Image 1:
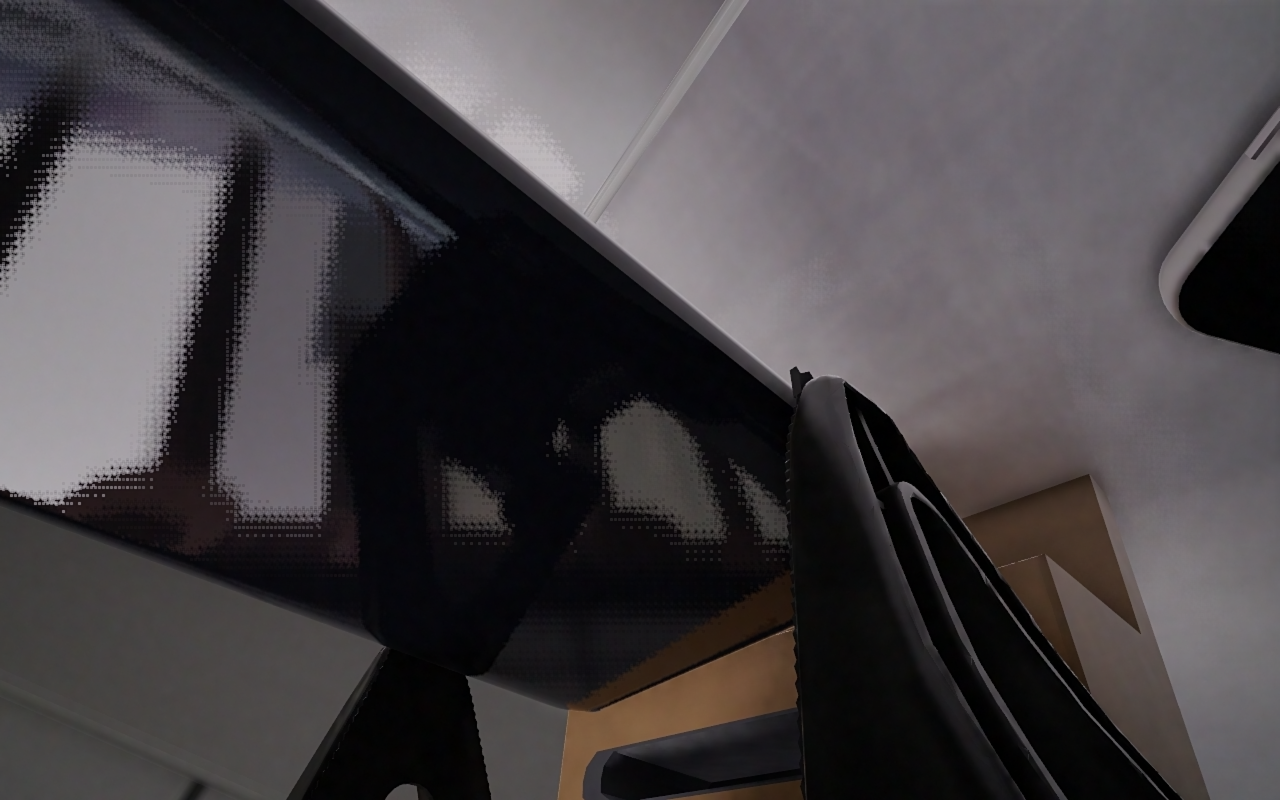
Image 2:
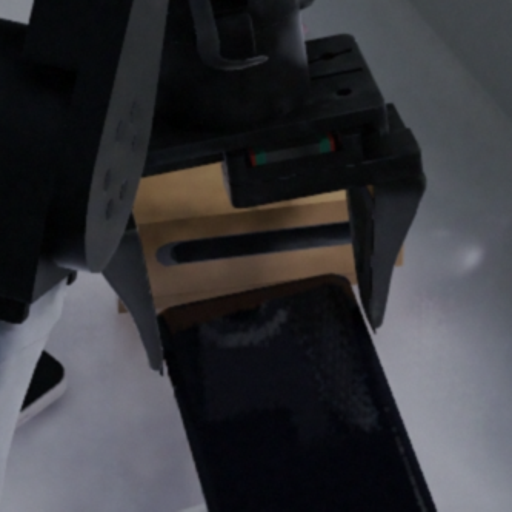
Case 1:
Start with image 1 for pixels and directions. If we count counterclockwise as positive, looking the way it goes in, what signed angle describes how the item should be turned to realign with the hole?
-6°

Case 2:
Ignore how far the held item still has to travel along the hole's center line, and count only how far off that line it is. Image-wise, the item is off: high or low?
High

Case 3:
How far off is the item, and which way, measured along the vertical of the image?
15.2 mm toward the top

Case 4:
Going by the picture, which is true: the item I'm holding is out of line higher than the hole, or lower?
higher

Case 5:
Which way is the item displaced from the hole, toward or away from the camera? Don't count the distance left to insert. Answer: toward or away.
toward

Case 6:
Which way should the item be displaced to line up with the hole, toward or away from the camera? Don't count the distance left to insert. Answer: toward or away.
away

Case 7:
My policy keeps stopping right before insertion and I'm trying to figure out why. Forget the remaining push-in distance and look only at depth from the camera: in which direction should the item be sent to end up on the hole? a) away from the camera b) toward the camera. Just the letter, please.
a
